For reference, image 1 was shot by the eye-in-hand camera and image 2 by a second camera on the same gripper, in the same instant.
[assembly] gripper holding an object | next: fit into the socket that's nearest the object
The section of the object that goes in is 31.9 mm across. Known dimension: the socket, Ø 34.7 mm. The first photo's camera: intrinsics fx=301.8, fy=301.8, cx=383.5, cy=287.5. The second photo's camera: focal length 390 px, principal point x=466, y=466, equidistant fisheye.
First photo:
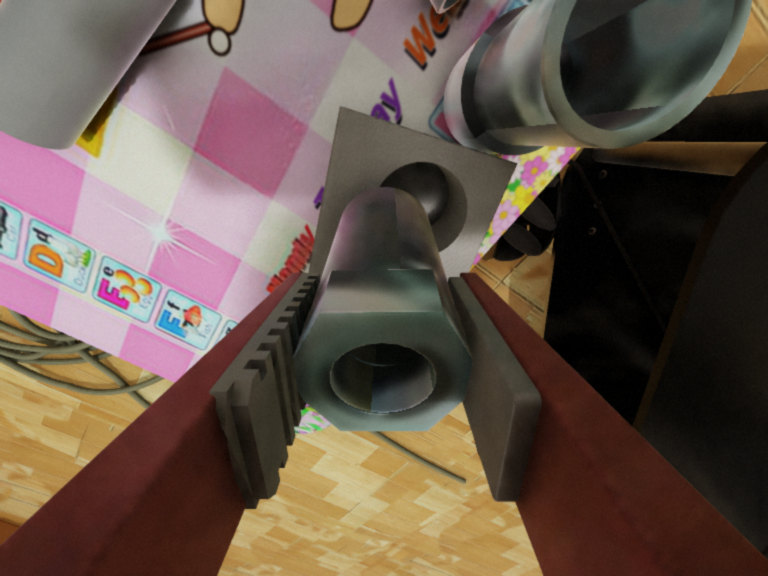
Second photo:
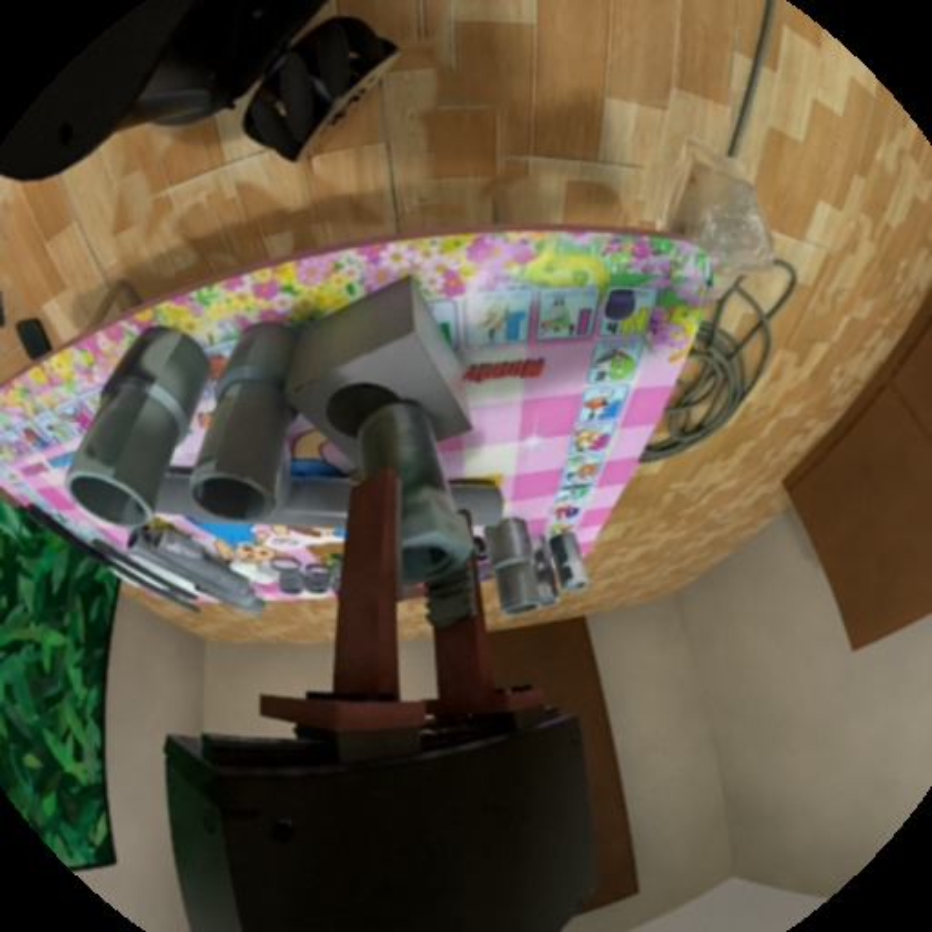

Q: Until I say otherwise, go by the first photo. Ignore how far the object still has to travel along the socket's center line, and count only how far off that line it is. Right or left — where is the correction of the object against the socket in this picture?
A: Right
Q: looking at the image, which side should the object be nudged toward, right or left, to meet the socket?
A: right
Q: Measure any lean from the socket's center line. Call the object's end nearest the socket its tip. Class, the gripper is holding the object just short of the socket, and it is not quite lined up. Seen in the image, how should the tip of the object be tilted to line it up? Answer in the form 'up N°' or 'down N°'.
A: down 8.5°
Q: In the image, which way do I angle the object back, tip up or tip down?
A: Tip down
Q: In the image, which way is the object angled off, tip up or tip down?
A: Tip up
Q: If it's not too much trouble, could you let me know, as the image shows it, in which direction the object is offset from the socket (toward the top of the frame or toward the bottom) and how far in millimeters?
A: Toward the bottom of the frame, 5.4 mm
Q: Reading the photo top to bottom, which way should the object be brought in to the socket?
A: Toward the top
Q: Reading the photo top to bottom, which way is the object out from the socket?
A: Toward the bottom
